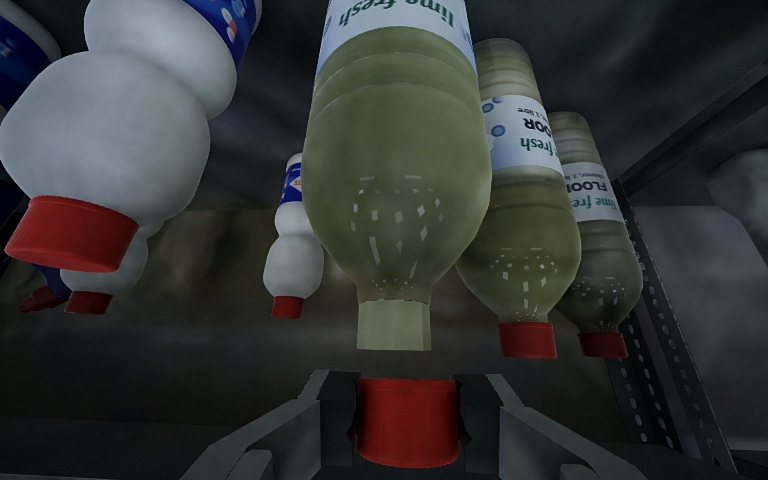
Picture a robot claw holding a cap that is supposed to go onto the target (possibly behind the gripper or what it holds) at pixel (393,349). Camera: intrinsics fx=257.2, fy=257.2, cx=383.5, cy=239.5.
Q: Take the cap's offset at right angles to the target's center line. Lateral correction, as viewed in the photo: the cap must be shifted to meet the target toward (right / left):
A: Left

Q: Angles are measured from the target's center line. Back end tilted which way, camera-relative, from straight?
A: Toward the camera.

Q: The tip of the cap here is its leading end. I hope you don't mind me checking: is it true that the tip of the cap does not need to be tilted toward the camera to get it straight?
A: No
